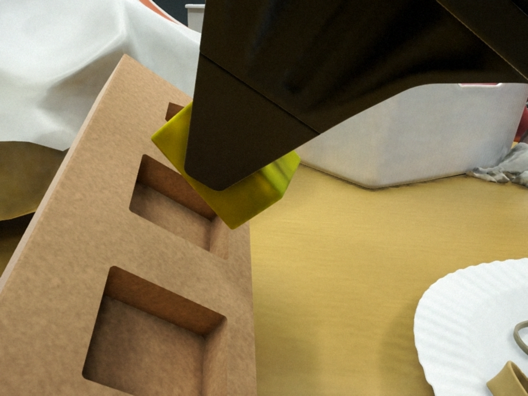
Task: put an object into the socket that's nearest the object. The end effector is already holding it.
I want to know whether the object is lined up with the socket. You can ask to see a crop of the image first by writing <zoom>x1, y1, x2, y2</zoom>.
<zoom>20, 30, 320, 330</zoom>
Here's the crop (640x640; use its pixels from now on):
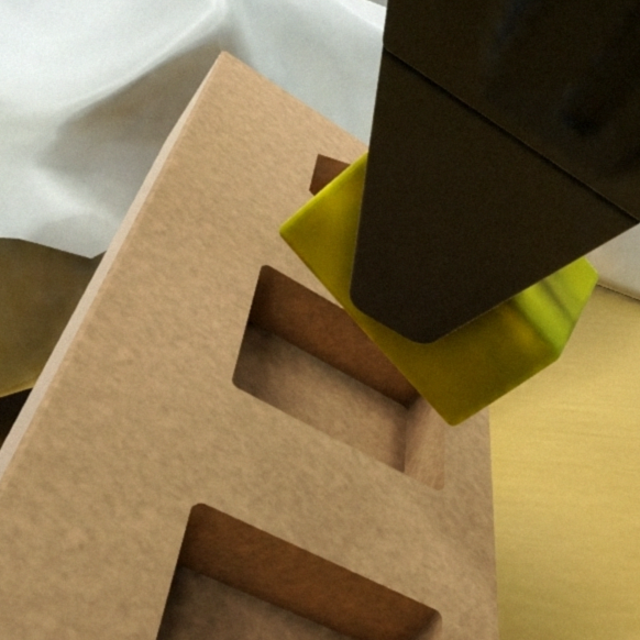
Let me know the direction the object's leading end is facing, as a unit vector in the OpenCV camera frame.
[-0.72, 0.51, 0.46]
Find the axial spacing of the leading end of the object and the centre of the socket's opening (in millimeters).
19
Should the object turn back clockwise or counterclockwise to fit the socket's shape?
counterclockwise
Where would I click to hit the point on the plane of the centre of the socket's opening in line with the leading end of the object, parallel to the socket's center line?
(325, 382)
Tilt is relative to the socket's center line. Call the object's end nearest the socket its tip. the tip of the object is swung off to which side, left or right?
left
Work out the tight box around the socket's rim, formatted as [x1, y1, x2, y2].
[227, 261, 445, 494]
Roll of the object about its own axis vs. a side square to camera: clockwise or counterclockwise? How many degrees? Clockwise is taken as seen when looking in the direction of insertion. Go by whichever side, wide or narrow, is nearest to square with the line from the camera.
4 degrees counterclockwise
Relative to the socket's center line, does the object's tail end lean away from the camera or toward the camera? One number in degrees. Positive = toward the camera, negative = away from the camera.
3
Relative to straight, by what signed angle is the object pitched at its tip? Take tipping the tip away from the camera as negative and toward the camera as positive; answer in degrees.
-3°
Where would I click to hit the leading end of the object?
(402, 291)
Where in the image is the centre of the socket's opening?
(350, 374)
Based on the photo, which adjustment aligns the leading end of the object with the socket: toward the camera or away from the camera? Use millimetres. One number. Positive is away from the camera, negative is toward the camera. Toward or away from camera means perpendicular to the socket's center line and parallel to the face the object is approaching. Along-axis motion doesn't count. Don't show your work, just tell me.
5
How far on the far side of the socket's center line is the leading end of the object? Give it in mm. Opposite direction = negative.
-5
